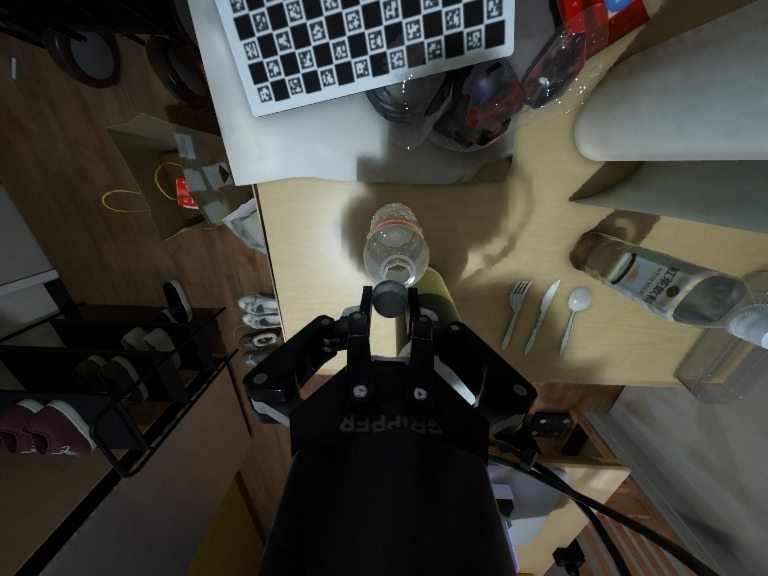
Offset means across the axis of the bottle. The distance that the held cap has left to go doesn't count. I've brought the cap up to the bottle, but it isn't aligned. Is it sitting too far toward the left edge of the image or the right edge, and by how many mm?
The left edge, 7 mm
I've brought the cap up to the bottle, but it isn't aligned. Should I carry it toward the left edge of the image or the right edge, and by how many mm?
The right edge, 7 mm
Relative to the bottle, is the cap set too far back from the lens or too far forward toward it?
Too far back from the lens, 10 mm.
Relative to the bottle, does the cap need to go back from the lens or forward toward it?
Forward toward the lens, 10 mm.
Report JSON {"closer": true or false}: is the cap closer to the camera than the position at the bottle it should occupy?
{"closer": false}
